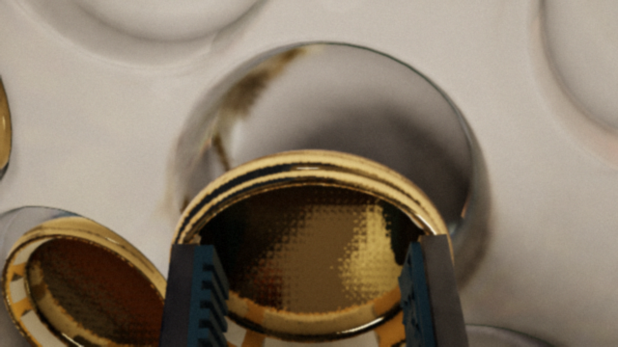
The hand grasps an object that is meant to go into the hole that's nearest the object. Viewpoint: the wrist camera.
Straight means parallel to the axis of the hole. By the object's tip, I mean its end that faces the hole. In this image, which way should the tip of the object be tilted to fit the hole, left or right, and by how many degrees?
Right, 15 degrees
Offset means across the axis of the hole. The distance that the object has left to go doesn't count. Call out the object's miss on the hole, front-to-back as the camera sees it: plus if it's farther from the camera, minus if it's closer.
+8.3 mm
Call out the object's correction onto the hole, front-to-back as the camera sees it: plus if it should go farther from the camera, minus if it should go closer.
-8.3 mm
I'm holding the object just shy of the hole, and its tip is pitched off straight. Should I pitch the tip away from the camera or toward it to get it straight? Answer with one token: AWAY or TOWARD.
AWAY
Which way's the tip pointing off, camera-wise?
Toward the camera.
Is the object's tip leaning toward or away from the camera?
It's leaning toward the camera.
